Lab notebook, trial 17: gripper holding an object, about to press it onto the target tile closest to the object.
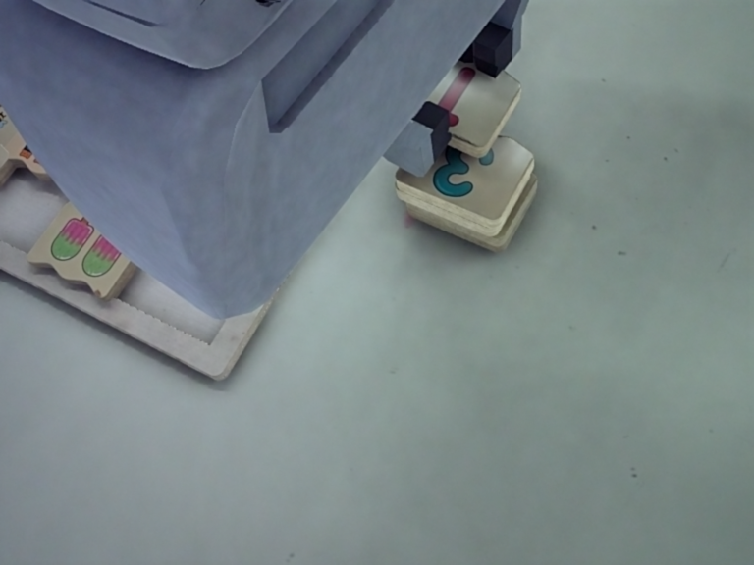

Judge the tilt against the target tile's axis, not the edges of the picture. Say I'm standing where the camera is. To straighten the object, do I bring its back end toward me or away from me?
Away
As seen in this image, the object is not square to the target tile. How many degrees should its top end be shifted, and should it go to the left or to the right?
3 degrees, to the left
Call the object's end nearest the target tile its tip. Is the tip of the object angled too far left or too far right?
Too far left
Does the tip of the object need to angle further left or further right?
Further right
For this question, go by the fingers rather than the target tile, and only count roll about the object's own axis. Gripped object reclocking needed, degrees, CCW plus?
-5°
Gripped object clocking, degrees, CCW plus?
+5°
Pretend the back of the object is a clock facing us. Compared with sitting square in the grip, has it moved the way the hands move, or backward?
It has moved backward, 5°.
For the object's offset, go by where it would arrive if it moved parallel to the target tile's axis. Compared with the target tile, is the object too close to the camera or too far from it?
Too far
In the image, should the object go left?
No
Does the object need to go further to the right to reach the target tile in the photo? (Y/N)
Y
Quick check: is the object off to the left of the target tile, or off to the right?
It's off to the left.
